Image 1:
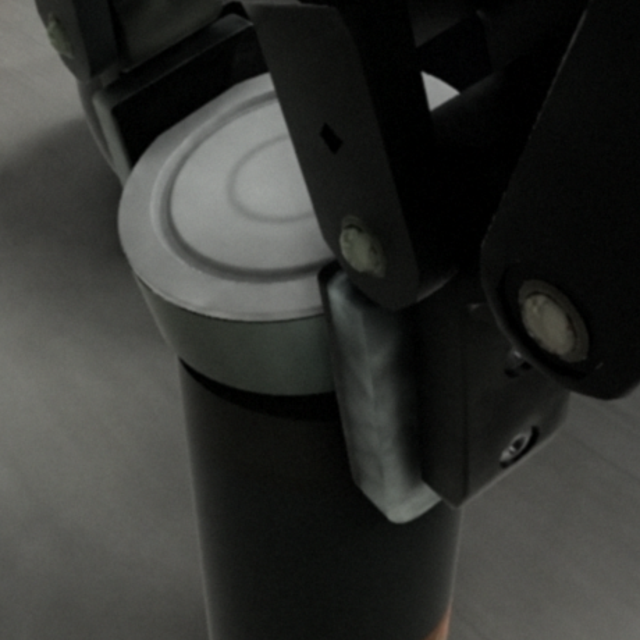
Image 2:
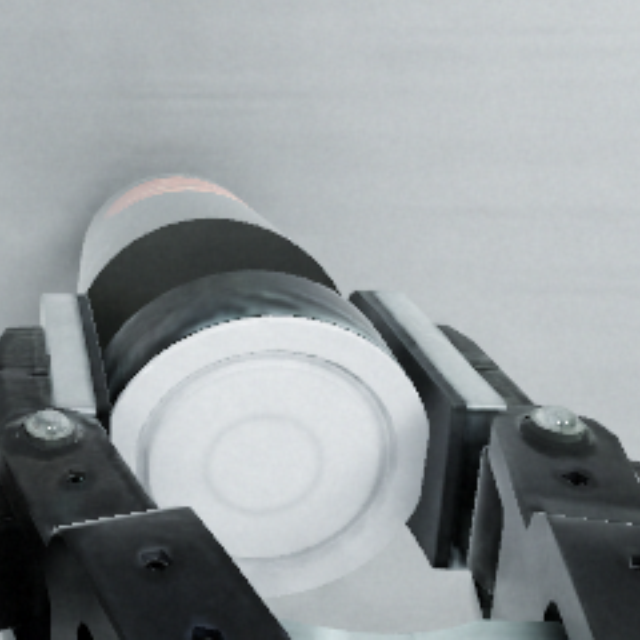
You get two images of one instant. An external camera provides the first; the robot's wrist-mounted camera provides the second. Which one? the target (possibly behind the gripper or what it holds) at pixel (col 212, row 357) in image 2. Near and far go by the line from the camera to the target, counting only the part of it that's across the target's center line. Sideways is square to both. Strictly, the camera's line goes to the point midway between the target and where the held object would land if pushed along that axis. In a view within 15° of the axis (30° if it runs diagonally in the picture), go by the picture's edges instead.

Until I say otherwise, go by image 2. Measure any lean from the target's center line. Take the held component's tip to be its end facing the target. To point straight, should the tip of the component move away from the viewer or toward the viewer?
away
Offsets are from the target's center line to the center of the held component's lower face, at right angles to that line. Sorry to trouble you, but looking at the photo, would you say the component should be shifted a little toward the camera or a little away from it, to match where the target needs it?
toward
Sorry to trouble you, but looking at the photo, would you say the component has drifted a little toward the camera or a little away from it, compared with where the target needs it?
away
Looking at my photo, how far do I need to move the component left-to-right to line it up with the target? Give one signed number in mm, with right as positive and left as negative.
-0.8 mm
